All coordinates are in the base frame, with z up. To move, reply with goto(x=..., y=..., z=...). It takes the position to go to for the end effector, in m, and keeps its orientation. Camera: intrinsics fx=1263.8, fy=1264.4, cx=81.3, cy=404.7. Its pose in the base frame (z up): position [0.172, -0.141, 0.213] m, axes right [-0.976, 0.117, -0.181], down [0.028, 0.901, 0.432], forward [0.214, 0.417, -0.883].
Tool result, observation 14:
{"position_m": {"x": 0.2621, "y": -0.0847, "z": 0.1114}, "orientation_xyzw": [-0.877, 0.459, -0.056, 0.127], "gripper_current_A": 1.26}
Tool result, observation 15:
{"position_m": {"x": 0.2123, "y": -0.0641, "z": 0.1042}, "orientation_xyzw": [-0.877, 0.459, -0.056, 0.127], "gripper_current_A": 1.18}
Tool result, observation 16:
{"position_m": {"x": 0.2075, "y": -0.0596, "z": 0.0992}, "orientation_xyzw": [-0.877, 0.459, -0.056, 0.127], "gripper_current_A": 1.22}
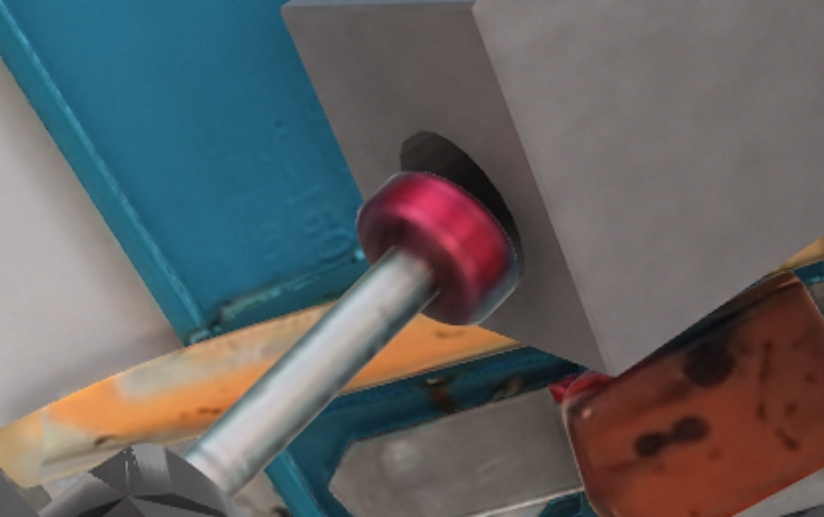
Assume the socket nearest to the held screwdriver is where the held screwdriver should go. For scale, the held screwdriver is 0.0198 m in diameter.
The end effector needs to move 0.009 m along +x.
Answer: goto(x=0.2165, y=-0.0596, z=0.0992)
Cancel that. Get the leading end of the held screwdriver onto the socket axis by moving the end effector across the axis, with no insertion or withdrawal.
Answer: goto(x=0.2093, y=-0.0589, z=0.0956)
